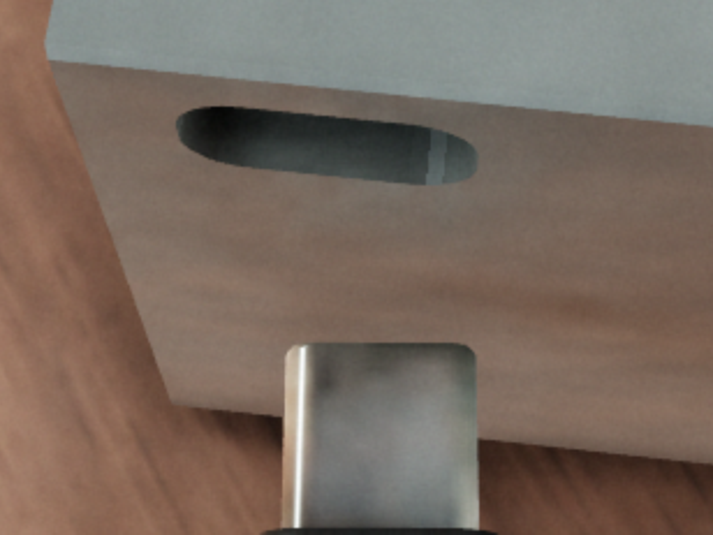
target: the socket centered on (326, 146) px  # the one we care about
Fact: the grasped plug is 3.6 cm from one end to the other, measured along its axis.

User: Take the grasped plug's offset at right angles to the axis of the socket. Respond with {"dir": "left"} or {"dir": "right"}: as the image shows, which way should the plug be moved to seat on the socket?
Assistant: {"dir": "left"}
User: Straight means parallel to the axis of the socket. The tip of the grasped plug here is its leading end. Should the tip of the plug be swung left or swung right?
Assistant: It should be swung right.
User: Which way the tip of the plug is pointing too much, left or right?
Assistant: It points too much to the left.
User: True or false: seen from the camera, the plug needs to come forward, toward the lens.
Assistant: True
